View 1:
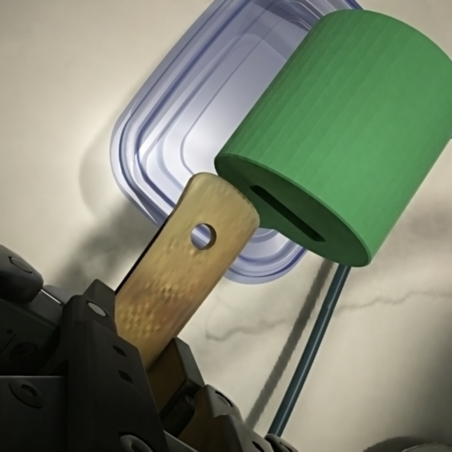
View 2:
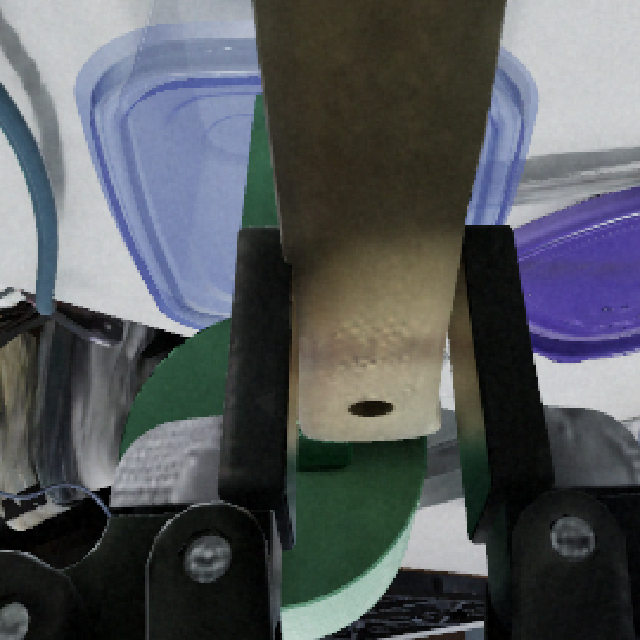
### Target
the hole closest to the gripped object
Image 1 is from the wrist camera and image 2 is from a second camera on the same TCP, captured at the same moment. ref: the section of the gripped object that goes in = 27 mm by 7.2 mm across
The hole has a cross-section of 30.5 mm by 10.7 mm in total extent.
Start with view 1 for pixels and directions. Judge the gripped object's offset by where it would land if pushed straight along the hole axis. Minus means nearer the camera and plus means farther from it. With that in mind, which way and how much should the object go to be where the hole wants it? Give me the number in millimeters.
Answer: +3.2 mm
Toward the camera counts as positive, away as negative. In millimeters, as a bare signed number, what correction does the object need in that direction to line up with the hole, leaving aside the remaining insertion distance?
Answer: -3.2
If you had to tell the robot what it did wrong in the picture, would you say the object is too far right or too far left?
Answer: I'd say it's too far left.
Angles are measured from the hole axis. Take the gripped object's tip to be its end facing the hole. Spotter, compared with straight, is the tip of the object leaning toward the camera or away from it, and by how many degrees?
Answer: Toward the camera, 3°
